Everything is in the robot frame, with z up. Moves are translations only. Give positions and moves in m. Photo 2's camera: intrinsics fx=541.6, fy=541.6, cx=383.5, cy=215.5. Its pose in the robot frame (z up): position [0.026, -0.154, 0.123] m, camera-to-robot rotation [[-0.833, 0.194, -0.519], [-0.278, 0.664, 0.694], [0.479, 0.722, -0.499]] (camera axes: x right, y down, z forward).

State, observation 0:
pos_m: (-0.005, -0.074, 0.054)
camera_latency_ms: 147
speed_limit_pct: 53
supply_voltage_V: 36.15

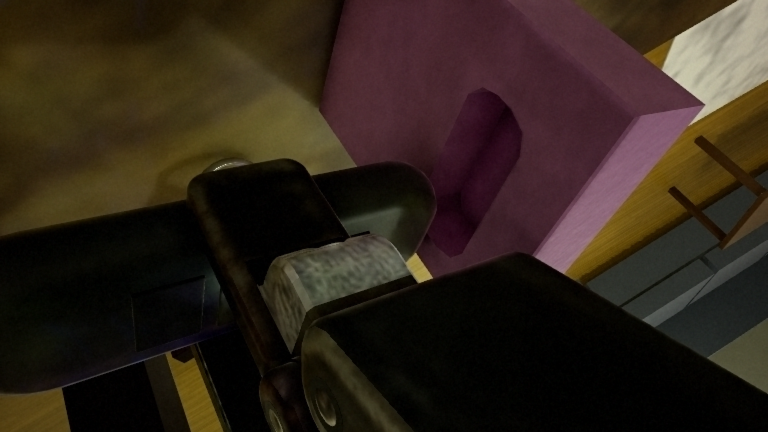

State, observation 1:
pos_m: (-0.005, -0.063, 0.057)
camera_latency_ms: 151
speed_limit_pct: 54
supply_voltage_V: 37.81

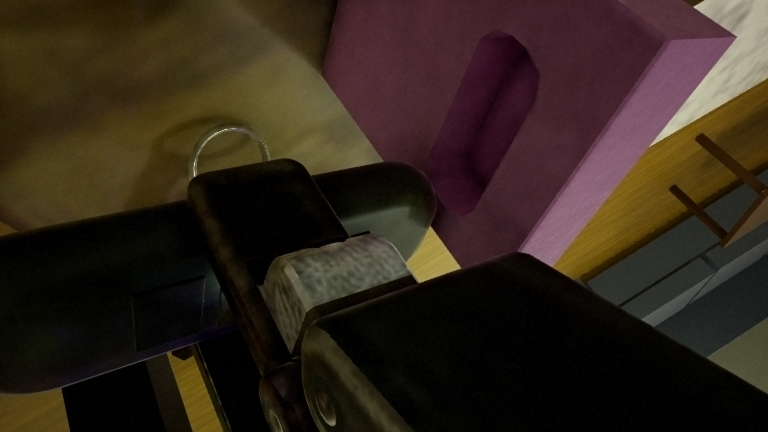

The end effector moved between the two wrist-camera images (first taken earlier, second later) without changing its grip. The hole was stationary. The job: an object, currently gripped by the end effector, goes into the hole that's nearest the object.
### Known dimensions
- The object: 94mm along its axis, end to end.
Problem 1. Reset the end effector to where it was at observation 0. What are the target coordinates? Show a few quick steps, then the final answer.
Now at (-0.005, -0.063, 0.057)
Move by (0.000, -0.011, -0.003)
x: -0.005 + 0.000 = -0.005
y: -0.063 - 0.011 = -0.074
z: 0.057 - 0.003 = 0.054
Final answer: (-0.005, -0.074, 0.054)
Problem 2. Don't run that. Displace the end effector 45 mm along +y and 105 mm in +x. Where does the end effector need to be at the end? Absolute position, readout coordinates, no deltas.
(0.100, -0.018, 0.057)
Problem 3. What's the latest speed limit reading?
54%
